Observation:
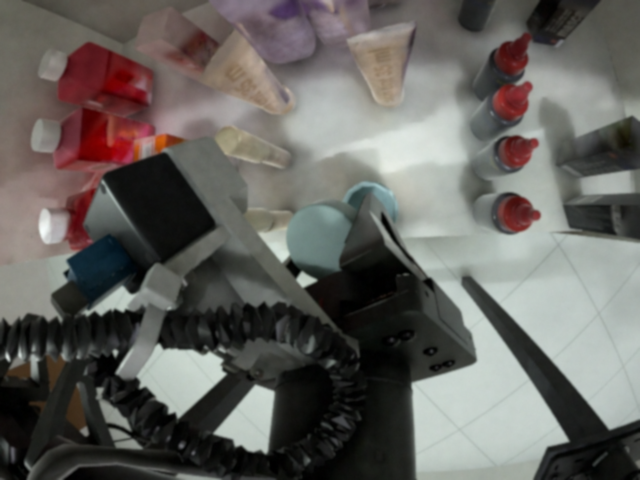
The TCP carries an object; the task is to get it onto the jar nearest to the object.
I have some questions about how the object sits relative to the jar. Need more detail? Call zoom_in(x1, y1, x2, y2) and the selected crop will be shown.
zoom_in(270, 140, 420, 290)
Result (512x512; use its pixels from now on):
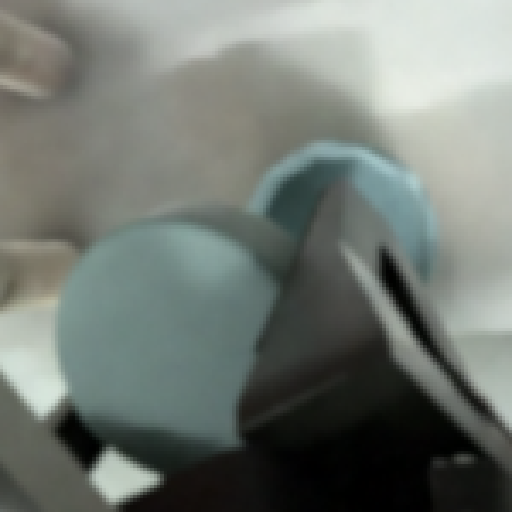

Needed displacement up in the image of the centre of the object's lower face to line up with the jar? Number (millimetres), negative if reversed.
14.1

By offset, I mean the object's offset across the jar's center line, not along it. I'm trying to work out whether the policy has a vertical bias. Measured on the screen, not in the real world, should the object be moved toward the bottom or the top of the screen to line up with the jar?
Top

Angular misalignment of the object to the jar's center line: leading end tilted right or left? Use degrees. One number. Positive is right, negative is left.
10

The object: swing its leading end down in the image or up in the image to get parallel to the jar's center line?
Down

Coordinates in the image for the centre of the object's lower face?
(213, 327)

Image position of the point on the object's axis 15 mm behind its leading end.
(176, 356)

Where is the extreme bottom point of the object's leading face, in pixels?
(222, 446)

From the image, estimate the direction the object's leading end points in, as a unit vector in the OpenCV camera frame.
[0.41, -0.30, 0.86]

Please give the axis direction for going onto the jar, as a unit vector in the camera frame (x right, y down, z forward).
[0.24, -0.10, 0.96]

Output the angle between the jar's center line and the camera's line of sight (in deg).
5°

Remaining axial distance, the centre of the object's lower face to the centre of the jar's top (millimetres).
Hard to tell from nearly end-on: probably 17 to 38 mm. A look from the side would help.

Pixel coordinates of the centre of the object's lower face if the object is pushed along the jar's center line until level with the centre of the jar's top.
(249, 311)

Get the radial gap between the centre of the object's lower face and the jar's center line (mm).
21.5 mm

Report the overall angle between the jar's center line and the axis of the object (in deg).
16°
